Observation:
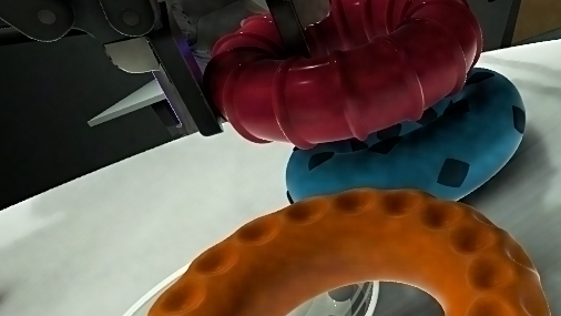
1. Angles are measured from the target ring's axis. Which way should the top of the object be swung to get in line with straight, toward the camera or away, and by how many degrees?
Away from the camera, 9.9°

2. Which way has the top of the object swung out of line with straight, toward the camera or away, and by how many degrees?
Toward the camera, 9.9°

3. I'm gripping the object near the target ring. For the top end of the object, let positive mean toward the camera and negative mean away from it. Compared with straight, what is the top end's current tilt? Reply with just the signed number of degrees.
9.9

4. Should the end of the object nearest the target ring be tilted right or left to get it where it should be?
right

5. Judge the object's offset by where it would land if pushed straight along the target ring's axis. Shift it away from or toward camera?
Away

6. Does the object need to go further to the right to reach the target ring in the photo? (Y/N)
Y
